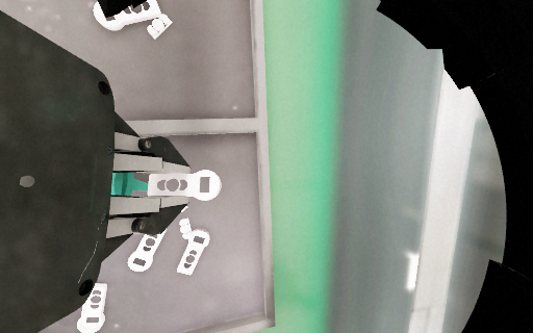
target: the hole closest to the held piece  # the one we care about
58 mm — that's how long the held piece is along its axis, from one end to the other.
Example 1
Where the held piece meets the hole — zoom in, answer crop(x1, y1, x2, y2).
crop(90, 110, 250, 270)
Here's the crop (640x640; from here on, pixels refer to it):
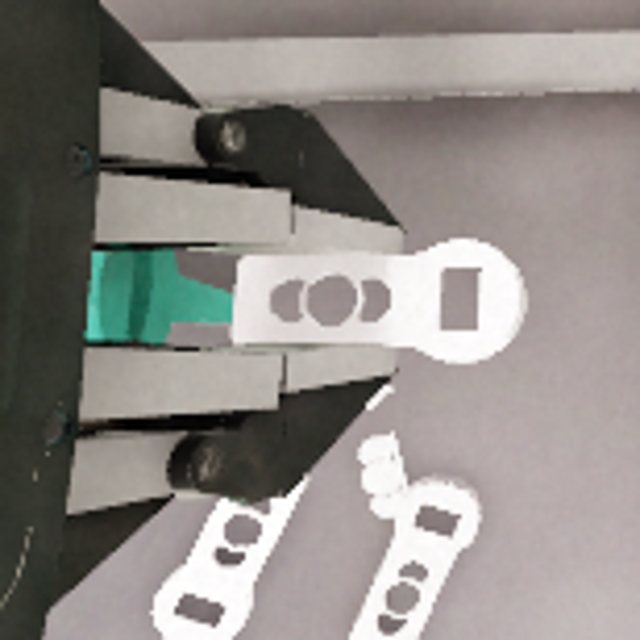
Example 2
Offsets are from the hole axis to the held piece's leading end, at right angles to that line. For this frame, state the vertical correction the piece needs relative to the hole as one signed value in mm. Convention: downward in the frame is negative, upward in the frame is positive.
+2.2 mm
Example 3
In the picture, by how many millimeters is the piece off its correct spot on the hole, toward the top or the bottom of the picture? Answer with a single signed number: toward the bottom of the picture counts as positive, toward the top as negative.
+2.2 mm
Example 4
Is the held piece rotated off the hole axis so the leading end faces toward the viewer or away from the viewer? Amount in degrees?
Away, 13.1 degrees
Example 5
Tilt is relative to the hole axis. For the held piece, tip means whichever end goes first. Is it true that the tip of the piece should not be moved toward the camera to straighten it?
No
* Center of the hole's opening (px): (141, 290)
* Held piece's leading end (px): (245, 301)
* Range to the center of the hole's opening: 20.0 cm
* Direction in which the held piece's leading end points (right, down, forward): [-1.00, 0.00, 0.02]
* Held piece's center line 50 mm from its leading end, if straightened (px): (494, 302)
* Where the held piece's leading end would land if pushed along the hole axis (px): (132, 301)
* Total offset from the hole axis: 4.2 mm
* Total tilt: 13.1 degrees
